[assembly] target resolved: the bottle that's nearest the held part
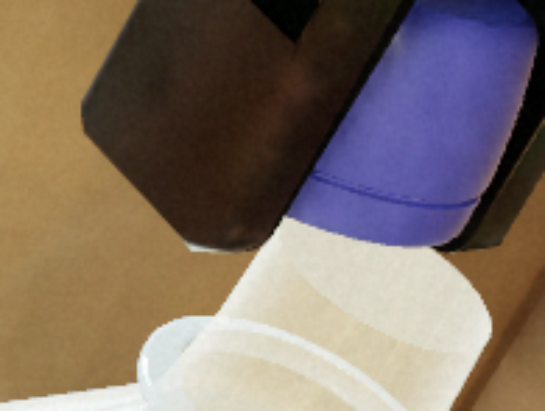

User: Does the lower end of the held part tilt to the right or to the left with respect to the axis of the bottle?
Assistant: right

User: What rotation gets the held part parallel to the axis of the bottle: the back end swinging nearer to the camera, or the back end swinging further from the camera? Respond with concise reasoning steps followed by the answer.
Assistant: If it were straight, the held part would be seen about 67° from end-on
It's seen about 73° from end-on
Its back end leans 73 - 67 = 6° further from the camera, so its lower end points nearer to the camera
Answer: nearer

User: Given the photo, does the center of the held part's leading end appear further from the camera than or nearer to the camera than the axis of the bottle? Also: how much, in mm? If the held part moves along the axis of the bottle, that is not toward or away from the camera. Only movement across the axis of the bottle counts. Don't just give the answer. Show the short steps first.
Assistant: Lower end at (315, 179), bottle at (386, 276)
Gap along the axis ≈ 6.4 mm
Pushed straight on, it lands at (283, 233)
Its miss has a component of 14.8 px nearer to the camera
Scale that way ≈ 4.38 px/mm
Offset = 14.8 / 4.38 = 3.4 mm
Answer: 3.4 mm nearer
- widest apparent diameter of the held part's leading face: 314 px
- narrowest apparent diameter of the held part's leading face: 91 px
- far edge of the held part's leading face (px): (342, 143)
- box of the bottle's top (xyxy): [279, 204, 491, 351]
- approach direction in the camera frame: [-0.52, 0.80, 0.29]
